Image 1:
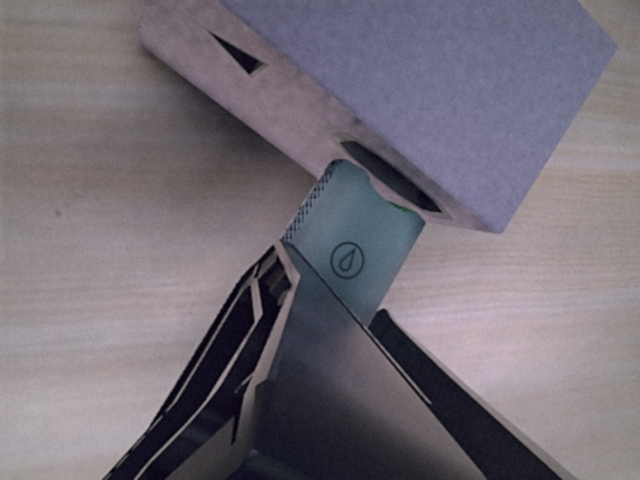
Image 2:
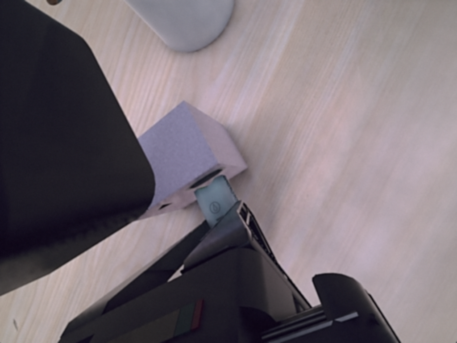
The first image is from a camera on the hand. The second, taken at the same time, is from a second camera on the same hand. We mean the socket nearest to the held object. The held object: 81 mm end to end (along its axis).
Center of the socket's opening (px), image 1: [391, 177]
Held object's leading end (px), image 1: [378, 192]
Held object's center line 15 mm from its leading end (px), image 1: [342, 252]
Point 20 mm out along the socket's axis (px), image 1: [339, 257]
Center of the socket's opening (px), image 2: [205, 179]
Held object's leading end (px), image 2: [209, 183]
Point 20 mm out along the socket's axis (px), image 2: [219, 205]
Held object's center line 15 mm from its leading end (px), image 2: [219, 203]
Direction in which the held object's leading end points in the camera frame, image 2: [-0.44, -0.85, 0.28]
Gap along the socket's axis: 4 mm
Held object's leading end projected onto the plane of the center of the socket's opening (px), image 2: [207, 179]
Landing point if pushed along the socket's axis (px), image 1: [387, 178]
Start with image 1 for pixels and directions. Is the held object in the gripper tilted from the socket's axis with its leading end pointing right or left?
Left
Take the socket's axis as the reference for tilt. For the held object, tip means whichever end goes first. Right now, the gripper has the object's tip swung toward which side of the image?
Left
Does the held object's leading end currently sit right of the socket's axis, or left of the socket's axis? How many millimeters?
1 mm left
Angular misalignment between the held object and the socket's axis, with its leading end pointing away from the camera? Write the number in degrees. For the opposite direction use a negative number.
+5.1
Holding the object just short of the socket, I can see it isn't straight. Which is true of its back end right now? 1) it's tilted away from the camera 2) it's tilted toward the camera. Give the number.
2
